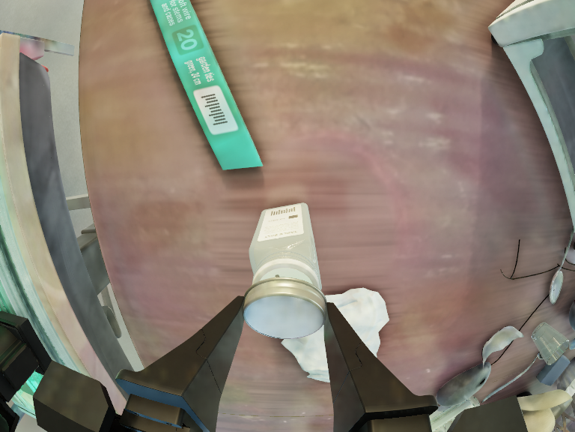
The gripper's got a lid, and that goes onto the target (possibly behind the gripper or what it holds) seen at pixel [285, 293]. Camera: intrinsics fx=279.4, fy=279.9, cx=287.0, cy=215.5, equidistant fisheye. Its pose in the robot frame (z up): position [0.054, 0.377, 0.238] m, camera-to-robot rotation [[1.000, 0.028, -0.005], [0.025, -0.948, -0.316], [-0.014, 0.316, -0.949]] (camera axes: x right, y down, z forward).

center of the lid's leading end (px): (285, 303)
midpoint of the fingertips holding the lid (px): (289, 303)
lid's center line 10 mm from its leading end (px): (284, 318)
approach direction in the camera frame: [0.01, -0.32, 0.95]
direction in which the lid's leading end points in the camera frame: [0.05, -0.58, 0.81]
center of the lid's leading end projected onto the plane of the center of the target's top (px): (285, 293)
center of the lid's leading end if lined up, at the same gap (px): (284, 303)
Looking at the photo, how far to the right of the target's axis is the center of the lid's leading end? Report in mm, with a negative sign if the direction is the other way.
0.1
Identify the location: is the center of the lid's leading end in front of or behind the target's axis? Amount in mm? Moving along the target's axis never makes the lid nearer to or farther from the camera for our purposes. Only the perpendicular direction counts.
0.0 mm
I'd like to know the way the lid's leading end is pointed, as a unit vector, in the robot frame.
[0.03, 0.29, -0.96]
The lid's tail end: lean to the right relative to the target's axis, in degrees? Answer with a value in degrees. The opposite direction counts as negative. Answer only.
-2
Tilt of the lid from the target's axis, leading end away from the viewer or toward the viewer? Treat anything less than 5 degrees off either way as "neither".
toward
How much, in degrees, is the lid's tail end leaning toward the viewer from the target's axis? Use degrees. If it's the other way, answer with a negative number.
-17
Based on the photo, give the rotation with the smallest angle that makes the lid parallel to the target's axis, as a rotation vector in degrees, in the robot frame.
[-17, 2, 0]
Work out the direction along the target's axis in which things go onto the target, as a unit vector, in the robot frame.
[0.00, 0.00, -1.00]
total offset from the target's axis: 0.1 mm
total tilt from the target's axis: 17 degrees
